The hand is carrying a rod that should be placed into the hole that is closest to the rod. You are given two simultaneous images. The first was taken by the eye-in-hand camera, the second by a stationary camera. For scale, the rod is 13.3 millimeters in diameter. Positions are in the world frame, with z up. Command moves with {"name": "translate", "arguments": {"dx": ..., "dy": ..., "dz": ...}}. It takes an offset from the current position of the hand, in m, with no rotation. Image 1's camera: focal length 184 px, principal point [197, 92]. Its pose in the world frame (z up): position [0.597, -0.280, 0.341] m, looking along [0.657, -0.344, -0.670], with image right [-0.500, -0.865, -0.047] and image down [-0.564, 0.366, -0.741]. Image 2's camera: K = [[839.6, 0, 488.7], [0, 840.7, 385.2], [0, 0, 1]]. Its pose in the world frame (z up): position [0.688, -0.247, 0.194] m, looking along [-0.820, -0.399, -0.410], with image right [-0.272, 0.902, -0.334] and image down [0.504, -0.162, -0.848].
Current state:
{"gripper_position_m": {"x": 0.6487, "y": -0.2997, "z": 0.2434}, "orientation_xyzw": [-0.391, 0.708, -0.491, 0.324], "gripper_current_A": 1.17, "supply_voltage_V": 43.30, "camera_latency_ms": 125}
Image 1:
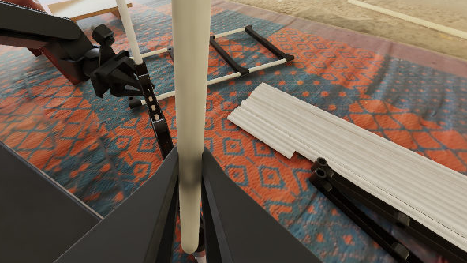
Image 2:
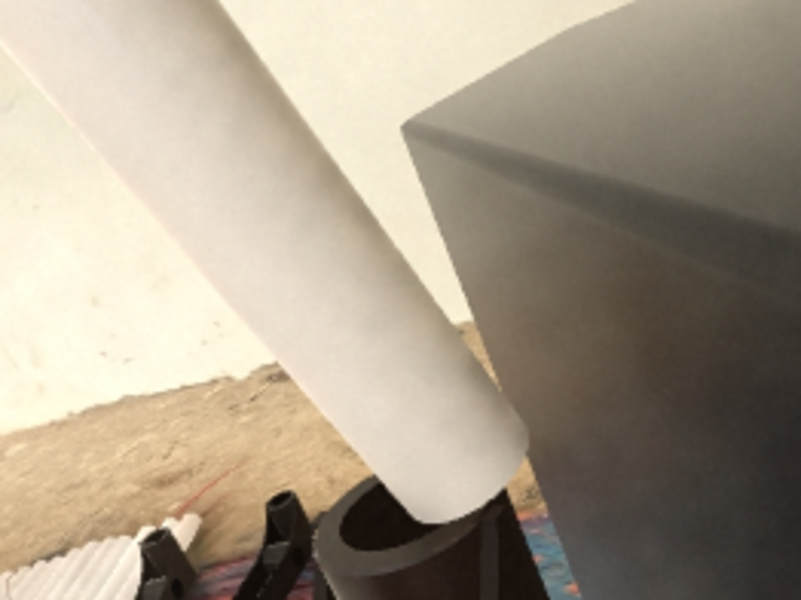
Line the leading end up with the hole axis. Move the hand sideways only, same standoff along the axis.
{"name": "translate", "arguments": {"dx": 0.0009, "dy": -0.0075, "dz": 0.0000}}

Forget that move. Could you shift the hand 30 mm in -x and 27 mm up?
{"name": "translate", "arguments": {"dx": -0.0300, "dy": 0.0000, "dz": 0.0270}}
